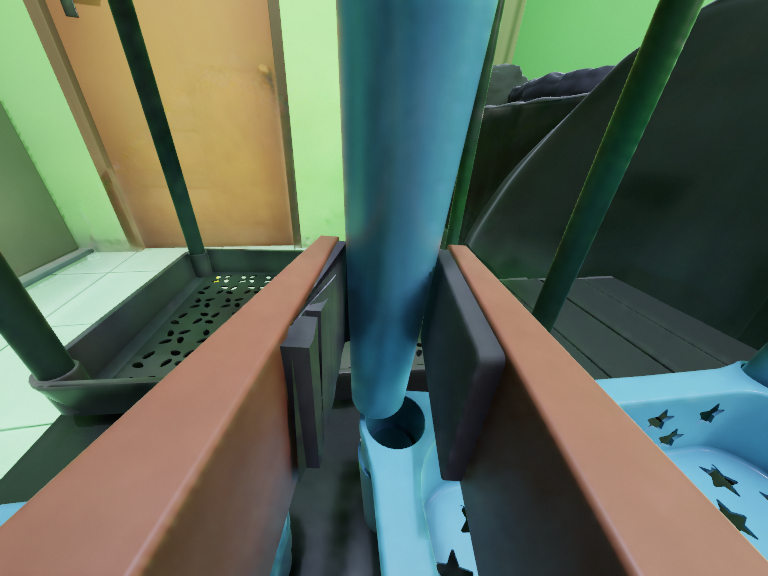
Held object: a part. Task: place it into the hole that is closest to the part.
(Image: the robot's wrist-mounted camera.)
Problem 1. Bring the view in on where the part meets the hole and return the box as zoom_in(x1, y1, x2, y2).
zoom_in(240, 170, 560, 490)
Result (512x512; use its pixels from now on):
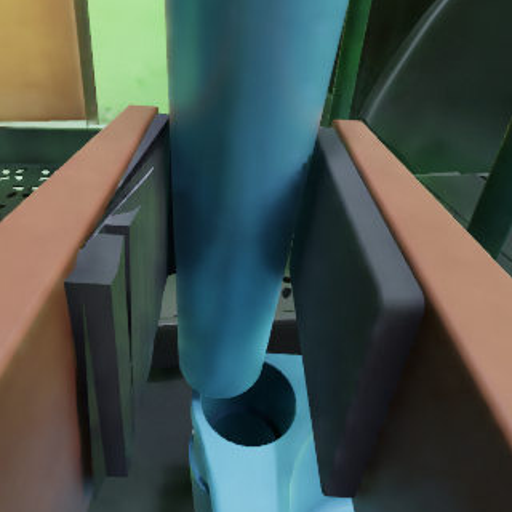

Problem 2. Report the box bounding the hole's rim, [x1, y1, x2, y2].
[200, 356, 296, 445]

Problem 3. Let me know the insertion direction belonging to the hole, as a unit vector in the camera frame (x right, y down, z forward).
[-0.07, 0.86, 0.50]

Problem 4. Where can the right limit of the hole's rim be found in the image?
[296, 403]

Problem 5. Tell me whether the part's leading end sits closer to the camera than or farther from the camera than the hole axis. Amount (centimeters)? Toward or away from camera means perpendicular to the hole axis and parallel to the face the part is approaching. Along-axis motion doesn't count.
Farther, 0.5 cm

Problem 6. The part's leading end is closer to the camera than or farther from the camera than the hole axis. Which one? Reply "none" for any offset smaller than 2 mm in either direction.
Farther

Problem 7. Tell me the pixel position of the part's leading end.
[220, 359]

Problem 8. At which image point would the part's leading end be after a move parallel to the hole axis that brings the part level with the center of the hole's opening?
[219, 370]

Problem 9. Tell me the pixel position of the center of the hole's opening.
[248, 397]

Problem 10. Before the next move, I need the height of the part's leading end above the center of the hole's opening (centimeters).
0.3 cm

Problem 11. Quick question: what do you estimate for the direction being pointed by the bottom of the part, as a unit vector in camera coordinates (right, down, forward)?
[-0.07, 0.79, 0.60]

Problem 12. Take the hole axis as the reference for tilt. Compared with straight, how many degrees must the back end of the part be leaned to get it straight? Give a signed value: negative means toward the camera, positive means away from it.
+7°

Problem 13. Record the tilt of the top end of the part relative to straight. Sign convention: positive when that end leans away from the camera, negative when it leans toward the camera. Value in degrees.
-7°

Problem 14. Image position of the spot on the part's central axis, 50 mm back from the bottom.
[239, 164]

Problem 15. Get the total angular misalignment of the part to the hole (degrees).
7°

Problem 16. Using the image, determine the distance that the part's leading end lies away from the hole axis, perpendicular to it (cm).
0.9 cm
